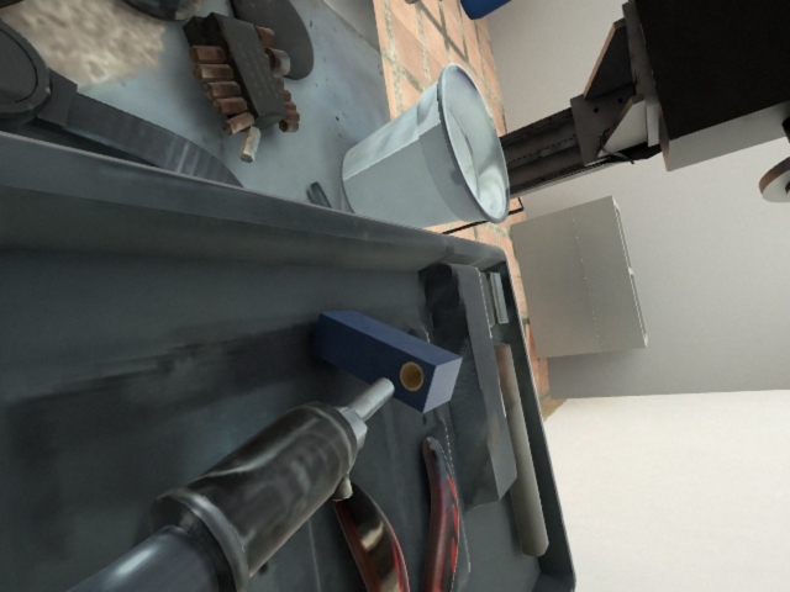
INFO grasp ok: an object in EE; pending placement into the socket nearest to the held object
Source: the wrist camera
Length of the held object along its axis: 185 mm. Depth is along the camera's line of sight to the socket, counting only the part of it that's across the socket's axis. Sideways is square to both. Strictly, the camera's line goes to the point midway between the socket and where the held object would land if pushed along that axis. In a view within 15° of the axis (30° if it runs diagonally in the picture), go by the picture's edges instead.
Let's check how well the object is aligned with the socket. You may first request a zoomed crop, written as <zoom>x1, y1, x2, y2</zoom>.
<zoom>310, 310, 440, 440</zoom>
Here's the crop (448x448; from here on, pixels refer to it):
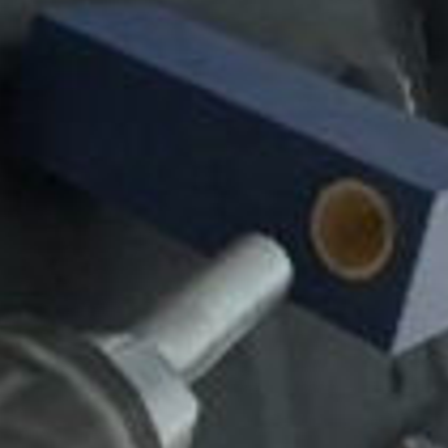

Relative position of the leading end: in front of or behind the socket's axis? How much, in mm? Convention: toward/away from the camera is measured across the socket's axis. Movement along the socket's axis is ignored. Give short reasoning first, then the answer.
Leading end at [262, 263], socket at [351, 228]
Gap along the axis ≈ 14.9 mm
Pushed straight in, it lands at [337, 238]
Its miss has a component of 16.5 px away from the viewer
Scale that way ≈ 7.27 px/mm
Offset = 16.5 / 7.27 = 2.3 mm
So: 2.3 mm behind

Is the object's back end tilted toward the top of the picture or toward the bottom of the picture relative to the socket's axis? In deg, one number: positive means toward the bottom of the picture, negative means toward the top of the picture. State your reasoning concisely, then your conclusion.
Leading end at [262, 263]
30 mm back along its center line: [95, 405]
If it were straight, that would be at [65, 331]
The difference has a component of 80.4 px toward the bottom of the picture
At about 11.7 px/mm, that's 80.4 / 11.7 = 6.9 mm
Its back end leans asin(6.9 / 30) = 13° that way, so its leading end points toward the top of the picture
So: +13

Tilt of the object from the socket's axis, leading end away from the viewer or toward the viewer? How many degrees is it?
0 degrees

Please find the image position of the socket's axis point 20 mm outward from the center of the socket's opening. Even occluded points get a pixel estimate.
[249, 263]

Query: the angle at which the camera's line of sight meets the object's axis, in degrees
39

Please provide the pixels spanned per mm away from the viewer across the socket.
7.3

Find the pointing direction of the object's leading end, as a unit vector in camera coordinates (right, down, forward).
[0.46, -0.22, 0.86]

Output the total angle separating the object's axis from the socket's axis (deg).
13
